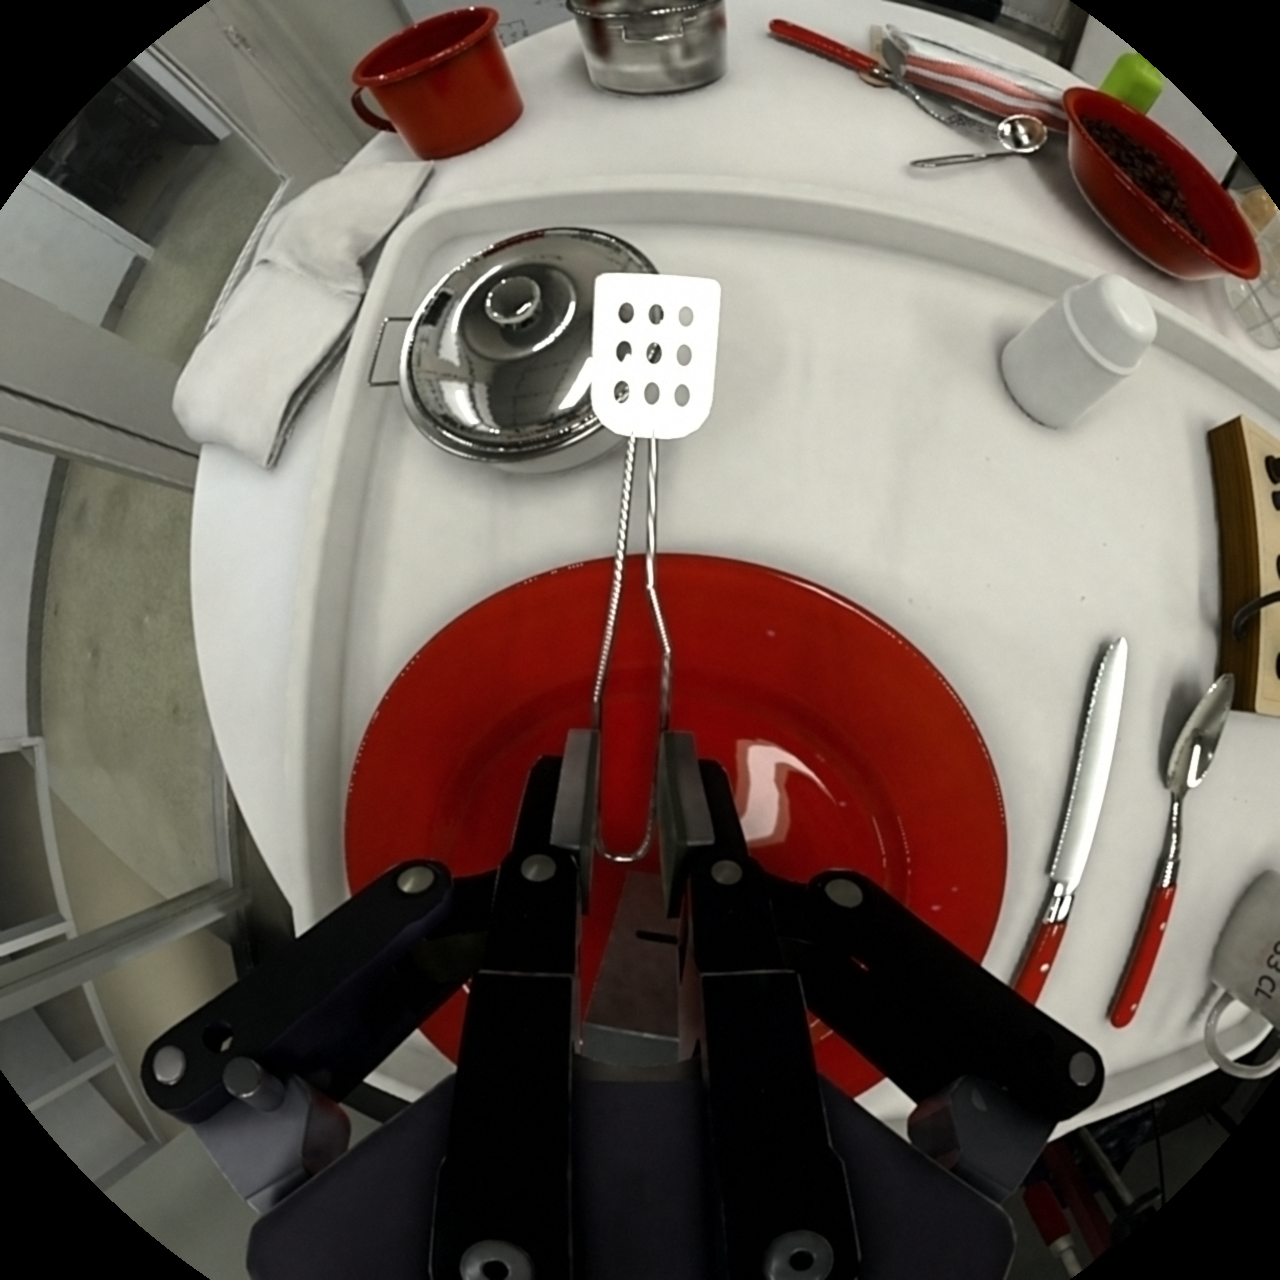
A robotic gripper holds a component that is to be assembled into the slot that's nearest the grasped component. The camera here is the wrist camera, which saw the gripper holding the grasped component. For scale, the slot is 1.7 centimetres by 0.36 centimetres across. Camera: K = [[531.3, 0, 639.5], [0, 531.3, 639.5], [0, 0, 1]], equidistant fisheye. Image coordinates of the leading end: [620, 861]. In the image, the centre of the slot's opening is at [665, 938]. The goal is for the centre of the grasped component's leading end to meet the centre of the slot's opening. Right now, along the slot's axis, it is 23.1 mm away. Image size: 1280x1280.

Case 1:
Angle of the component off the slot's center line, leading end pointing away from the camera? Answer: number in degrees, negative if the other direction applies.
-1
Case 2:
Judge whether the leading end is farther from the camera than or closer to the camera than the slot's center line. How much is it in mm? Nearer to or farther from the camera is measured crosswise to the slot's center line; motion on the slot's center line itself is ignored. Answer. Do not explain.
4.8 mm farther
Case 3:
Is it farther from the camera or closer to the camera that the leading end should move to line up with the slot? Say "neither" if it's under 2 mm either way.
Closer
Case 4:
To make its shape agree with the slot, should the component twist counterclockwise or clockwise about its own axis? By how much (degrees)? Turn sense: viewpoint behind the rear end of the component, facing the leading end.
10 degrees clockwise
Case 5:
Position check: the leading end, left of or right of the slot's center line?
Left
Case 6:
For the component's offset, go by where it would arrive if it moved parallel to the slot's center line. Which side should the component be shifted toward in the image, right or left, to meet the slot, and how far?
Right, 14.1 mm
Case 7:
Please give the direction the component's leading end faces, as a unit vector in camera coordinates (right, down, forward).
[-0.07, 0.96, 0.26]
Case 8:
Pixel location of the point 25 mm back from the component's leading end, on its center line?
[627, 779]
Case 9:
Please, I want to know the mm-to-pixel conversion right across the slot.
3.6
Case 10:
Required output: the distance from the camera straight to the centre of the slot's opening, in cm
15.4 cm
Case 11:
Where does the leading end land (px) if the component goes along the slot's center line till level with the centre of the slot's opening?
[616, 920]
